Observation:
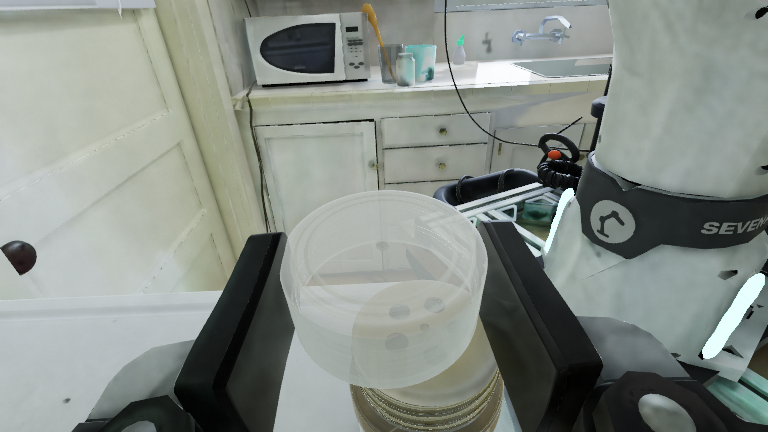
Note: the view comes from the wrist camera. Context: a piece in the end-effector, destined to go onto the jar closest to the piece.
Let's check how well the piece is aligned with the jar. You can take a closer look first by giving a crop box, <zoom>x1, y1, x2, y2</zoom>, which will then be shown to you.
<zoom>180, 32, 580, 432</zoom>
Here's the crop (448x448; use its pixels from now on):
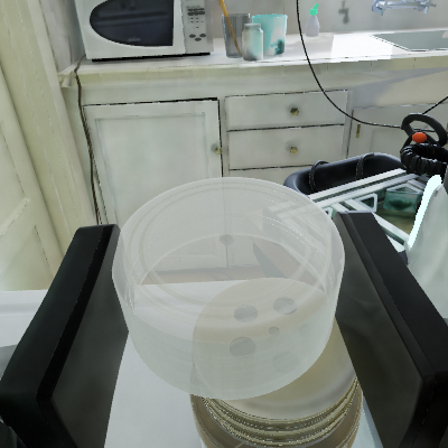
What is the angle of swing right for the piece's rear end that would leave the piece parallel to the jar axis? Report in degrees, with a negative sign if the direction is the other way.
-1
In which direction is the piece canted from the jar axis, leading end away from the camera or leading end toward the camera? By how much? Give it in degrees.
7° away
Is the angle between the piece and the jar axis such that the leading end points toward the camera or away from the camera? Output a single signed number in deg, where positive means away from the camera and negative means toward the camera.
7
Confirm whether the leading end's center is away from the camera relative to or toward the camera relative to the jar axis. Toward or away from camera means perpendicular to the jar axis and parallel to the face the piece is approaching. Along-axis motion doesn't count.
toward
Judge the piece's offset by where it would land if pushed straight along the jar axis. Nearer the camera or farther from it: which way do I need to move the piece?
Farther from it.
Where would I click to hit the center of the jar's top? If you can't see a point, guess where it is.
(274, 330)
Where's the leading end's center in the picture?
(230, 299)
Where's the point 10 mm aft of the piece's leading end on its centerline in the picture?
(228, 266)
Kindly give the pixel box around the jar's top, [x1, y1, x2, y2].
[192, 276, 361, 408]
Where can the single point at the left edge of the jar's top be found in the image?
(191, 331)
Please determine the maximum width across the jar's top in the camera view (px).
169
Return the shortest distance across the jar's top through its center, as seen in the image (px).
132
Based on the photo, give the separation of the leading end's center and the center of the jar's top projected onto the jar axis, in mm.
12.6
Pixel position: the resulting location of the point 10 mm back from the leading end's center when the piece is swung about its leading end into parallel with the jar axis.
(227, 262)
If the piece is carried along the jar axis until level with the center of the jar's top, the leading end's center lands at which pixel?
(232, 339)
